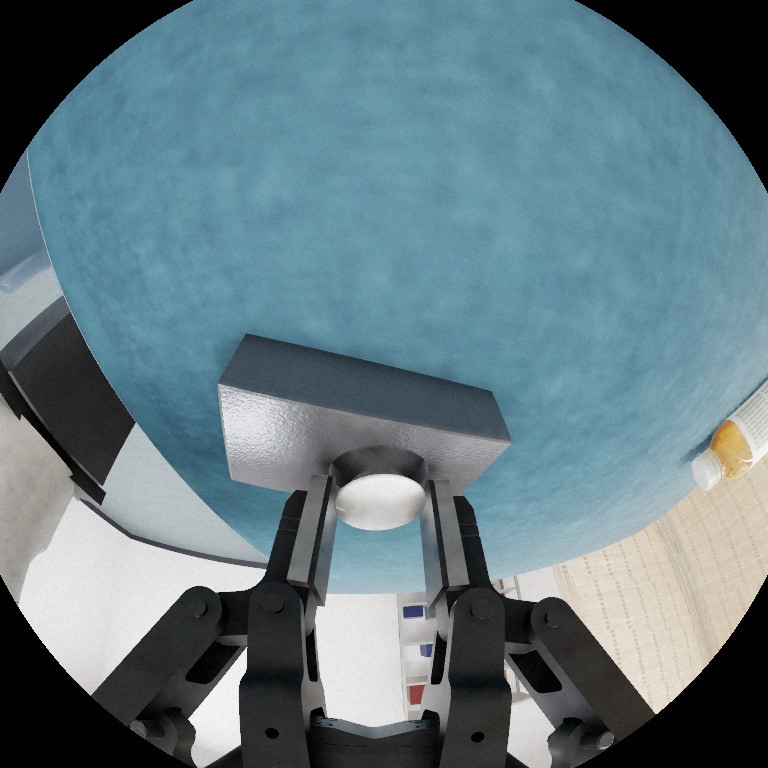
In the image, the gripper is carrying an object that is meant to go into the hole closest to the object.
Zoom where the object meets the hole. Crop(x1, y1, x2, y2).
crop(260, 340, 460, 540)
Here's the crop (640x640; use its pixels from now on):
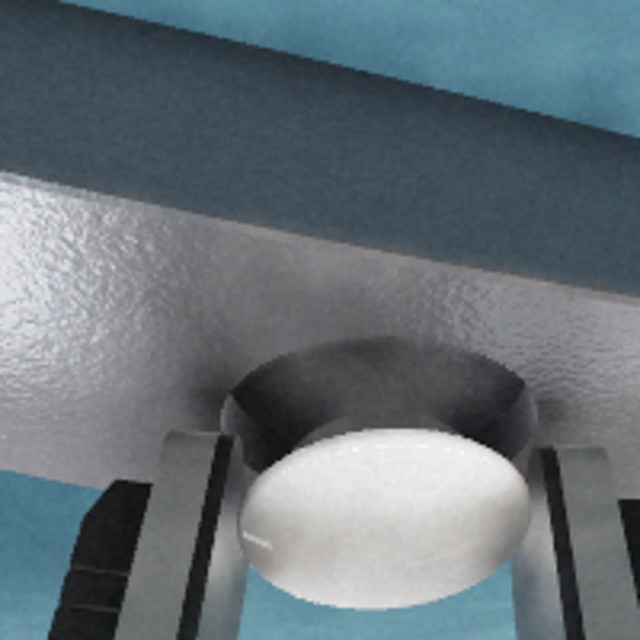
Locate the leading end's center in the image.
(379, 473)
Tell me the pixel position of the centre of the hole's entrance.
(379, 430)
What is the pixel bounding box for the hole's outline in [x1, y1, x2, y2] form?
[221, 337, 536, 501]
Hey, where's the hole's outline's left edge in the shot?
(222, 432)
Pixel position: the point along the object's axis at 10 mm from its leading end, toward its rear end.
(387, 553)
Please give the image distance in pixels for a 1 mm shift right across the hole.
9.6
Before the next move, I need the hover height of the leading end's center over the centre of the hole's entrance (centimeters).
0.48
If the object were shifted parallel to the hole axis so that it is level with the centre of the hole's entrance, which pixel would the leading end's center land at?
(378, 433)
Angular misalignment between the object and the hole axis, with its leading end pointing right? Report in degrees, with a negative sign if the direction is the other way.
-3
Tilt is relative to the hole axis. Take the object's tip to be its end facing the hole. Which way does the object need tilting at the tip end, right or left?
Right
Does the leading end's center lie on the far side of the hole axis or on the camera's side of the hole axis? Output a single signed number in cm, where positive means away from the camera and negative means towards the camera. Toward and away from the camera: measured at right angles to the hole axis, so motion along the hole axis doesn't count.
0.06
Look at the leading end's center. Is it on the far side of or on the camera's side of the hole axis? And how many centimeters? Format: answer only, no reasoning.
0.06 cm to the far side
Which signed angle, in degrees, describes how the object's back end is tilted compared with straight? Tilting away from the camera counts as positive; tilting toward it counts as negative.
-11°
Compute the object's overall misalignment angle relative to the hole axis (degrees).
11
